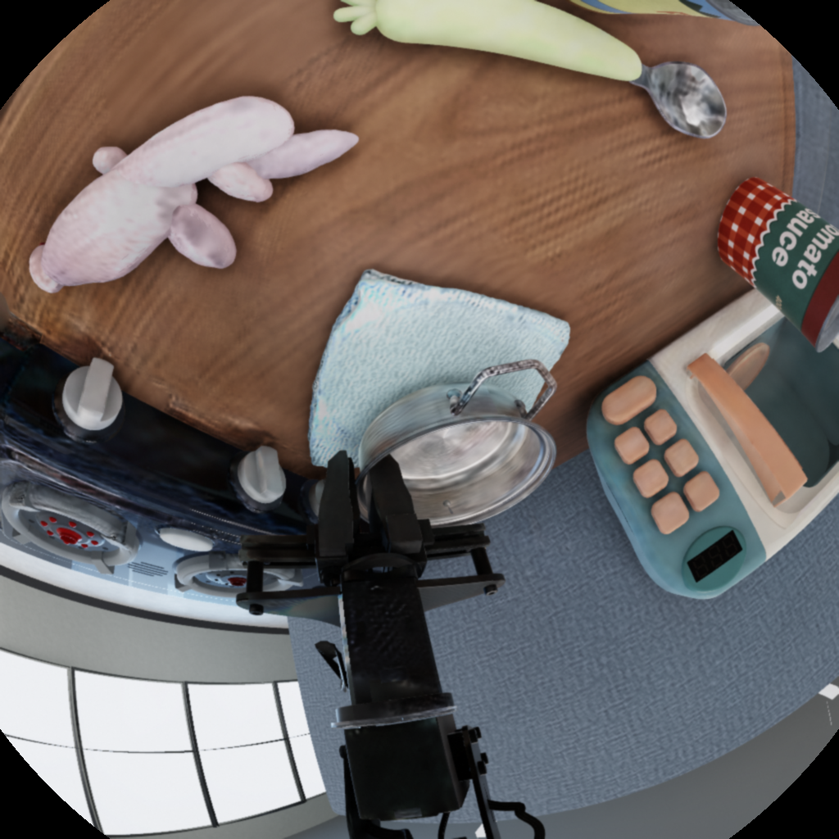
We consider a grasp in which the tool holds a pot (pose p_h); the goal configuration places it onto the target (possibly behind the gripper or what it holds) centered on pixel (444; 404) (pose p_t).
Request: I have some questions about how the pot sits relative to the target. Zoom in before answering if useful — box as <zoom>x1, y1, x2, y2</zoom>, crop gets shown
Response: <zoom>270, 200, 670, 600</zoom>
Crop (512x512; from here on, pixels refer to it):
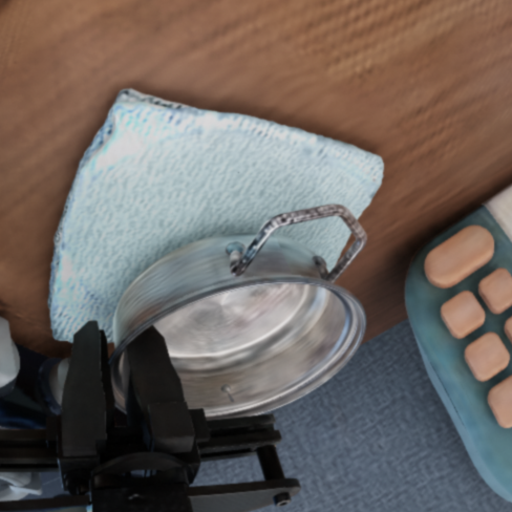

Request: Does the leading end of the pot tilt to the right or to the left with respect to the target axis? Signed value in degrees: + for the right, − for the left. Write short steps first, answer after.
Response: Leading end at (220, 303)
30 mm back along its center line: (239, 365)
If it were straight, that would be at (243, 365)
The difference has a component of 4.1 px to the left
At about 2.64 px/mm, that's 4.1 / 2.64 = 1.6 mm
Its rear end leans asin(1.6 / 30) = 3° that way, so its leading end points to the right
Answer: 3

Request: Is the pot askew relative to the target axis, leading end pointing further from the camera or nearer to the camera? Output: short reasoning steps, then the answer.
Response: Leading end at (220, 303)
30 mm back along its center line: (239, 365)
If it were straight, that would be at (243, 365)
The difference has a component of 1.4 px nearer to the camera
At about 1.12 px/mm, that's 1.4 / 1.12 = 1.2 mm
Its rear end leans asin(1.2 / 30) = 2° that way, so its leading end points further from the camera
Answer: further

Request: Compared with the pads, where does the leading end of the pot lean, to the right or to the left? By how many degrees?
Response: 1° left

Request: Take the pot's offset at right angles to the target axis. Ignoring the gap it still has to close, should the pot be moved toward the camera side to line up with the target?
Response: Yes

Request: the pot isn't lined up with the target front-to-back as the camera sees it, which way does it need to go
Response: forward, toward the camera

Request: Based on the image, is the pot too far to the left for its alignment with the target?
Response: Yes

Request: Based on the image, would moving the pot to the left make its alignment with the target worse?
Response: Yes
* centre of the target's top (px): (222, 262)
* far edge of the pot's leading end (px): (239, 349)
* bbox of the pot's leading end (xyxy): [121, 230, 315, 357]
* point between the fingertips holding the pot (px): (114, 345)
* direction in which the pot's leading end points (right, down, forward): [-0.19, -0.75, 0.63]
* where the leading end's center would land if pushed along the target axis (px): (215, 290)
